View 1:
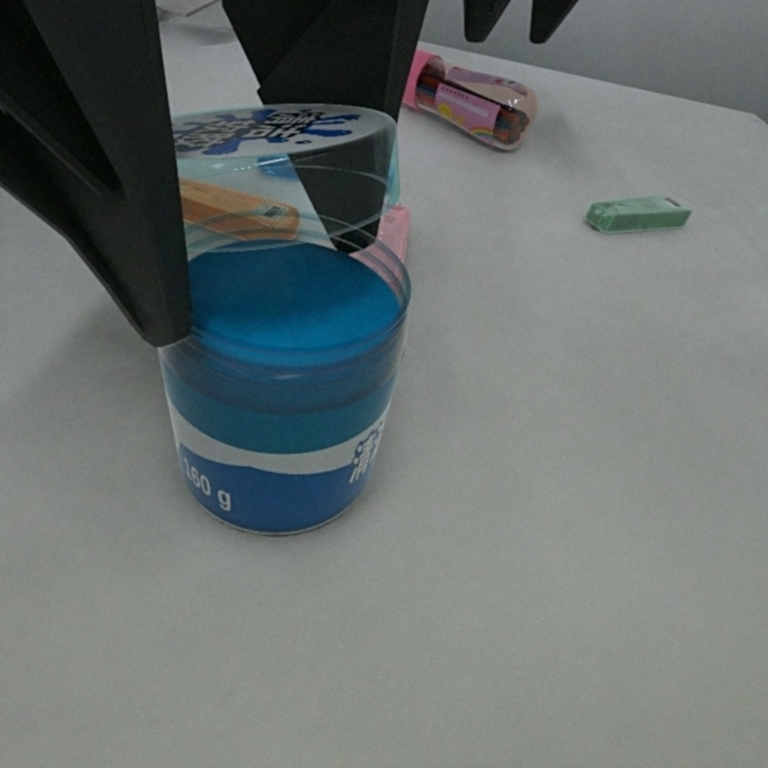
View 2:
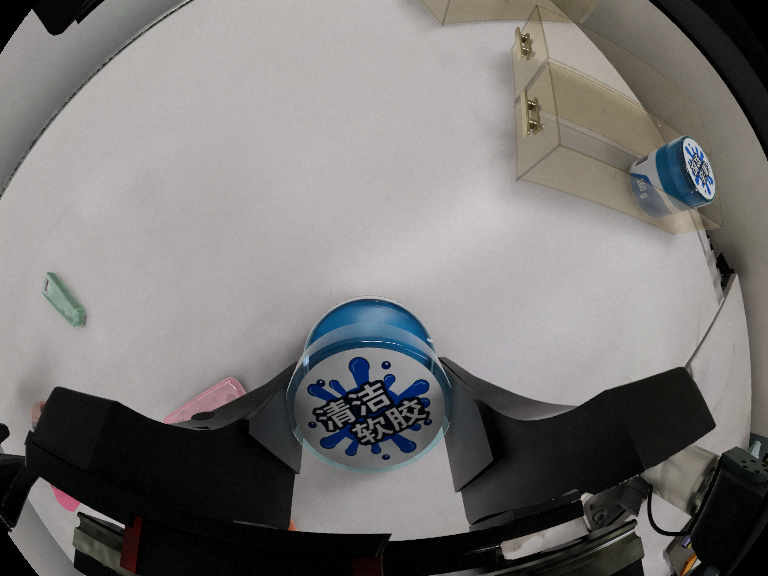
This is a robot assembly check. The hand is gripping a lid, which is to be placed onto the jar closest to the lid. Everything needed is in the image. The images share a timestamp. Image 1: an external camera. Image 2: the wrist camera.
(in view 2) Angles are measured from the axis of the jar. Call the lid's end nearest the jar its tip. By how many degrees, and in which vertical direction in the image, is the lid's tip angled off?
14° up
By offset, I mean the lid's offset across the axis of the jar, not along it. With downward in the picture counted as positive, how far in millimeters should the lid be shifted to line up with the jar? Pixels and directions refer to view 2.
-9.8 mm
